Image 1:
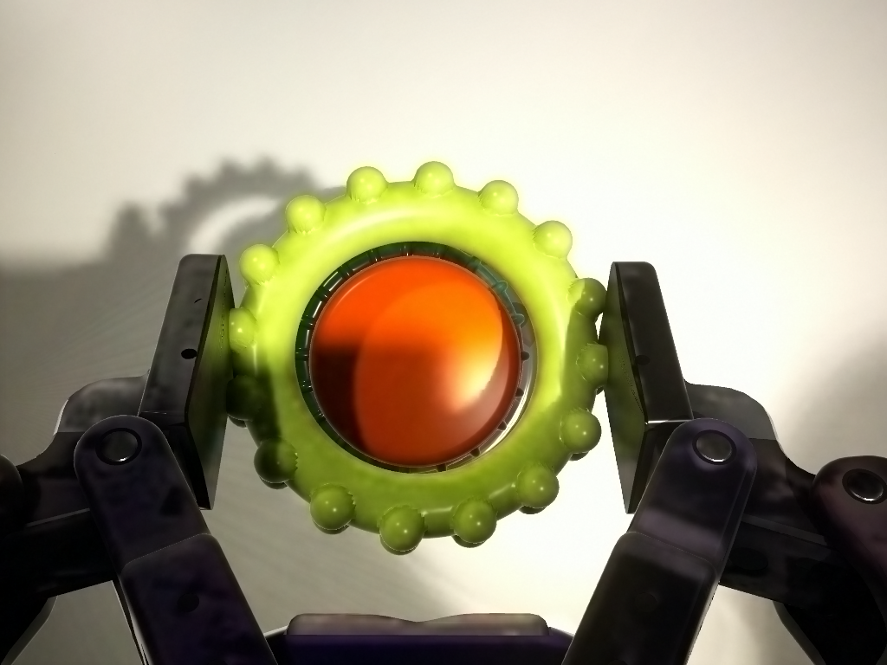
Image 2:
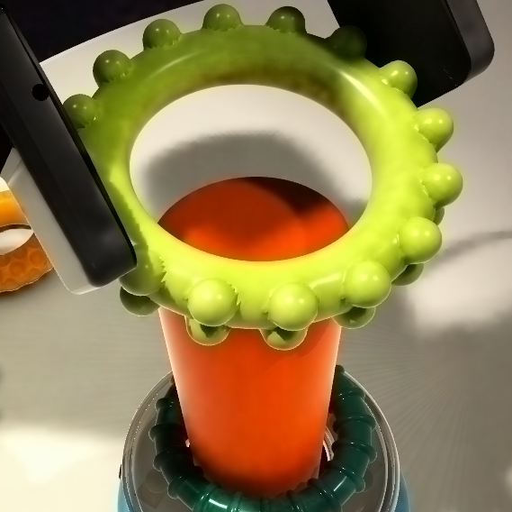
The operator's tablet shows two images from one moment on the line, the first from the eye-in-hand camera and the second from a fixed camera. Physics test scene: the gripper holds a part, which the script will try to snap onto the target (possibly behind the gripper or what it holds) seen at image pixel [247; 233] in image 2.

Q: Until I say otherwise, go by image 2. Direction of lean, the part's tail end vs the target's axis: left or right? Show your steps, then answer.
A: Leading end at (244, 191)
10 mm back along its center line: (251, 152)
If it were straight, that would be at (242, 144)
The difference has a component of 8.7 px right
At about 5.97 px/mm, that's 8.7 / 5.97 = 1.5 mm
Its tail end leans asin(1.5 / 10) = 9° that way, so its leading end points left
Final answer: right
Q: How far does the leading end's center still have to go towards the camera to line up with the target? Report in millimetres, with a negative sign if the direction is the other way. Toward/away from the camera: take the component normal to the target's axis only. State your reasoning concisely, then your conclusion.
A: Leading end at (244, 191), target at (247, 233)
Gap along the axis ≈ 10.1 mm
Pushed straight on, it lands at (246, 232)
Its miss has a component of 0.3 px away from the camera
Scale that way ≈ 3.5 px/mm
Offset = 0.3 / 3.5 = 0.1 mm
Final answer: 0.1
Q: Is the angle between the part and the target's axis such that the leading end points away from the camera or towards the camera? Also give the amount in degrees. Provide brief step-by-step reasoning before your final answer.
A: If it were straight, the part would be seen about 51° from end-on
It's seen about 40° from end-on
Its tail end leans 51 - 40 = 11° towards the camera, so its leading end points away from the camera
Final answer: 11 degrees away
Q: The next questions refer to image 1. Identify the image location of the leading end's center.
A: (416, 363)
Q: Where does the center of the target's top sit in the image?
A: (415, 361)
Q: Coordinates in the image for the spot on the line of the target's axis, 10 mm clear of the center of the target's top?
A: (416, 363)
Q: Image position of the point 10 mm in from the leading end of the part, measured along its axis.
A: (417, 350)
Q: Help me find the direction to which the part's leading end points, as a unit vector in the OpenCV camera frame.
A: [-0.05, 0.26, 0.97]
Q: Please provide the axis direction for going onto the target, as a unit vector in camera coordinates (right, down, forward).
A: [-0.04, 0.00, 1.00]
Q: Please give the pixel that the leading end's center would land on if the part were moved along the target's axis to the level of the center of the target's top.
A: (415, 362)
